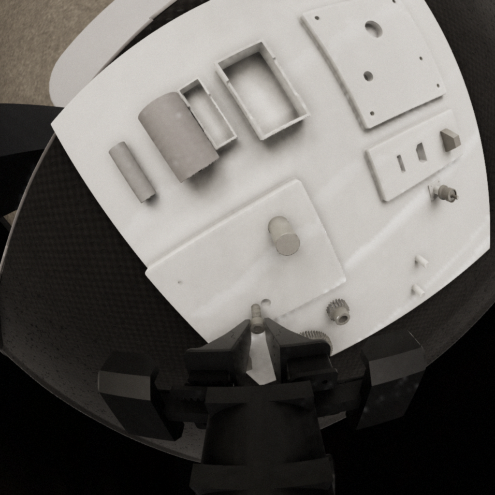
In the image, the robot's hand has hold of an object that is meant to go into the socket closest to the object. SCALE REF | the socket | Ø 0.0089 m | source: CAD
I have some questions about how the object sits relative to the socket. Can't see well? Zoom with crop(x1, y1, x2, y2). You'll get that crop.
crop(210, 240, 310, 340)
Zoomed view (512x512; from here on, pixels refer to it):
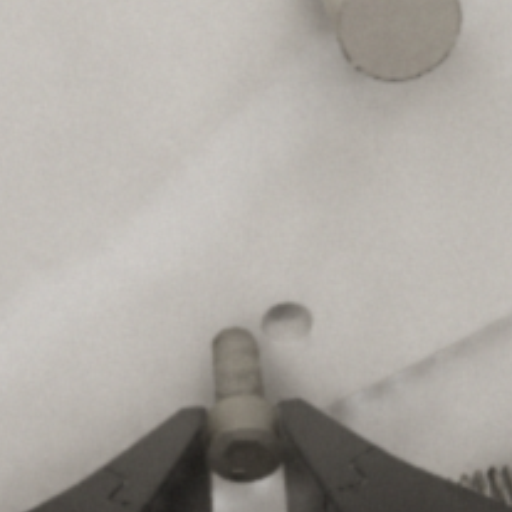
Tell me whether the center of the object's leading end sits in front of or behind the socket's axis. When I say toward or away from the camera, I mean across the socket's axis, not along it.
behind
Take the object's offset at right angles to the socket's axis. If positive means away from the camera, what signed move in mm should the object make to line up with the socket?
-1.7 mm
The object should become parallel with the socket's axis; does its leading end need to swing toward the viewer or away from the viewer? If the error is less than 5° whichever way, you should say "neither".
neither
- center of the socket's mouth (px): [287, 324]
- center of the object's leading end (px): [234, 344]
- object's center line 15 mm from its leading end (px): [240, 400]
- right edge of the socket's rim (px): [312, 319]
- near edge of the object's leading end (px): [231, 326]
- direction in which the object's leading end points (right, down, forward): [-0.04, -0.42, 0.91]
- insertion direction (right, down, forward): [-0.05, -0.41, 0.91]
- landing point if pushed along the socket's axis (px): [234, 339]
